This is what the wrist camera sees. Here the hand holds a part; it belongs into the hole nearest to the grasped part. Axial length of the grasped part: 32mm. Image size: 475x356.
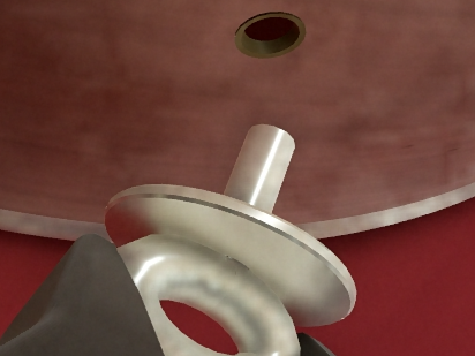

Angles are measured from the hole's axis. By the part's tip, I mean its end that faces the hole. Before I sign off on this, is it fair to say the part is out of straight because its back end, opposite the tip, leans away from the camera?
No
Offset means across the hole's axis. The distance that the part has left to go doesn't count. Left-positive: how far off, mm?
2 mm
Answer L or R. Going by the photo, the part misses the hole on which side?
L
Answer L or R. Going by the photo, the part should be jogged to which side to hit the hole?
R
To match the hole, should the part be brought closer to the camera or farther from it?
Closer
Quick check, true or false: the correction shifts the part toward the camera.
True
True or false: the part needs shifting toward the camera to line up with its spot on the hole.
True
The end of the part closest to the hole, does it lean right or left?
It leans right.
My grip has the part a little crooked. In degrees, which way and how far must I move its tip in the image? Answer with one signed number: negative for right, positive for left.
24°
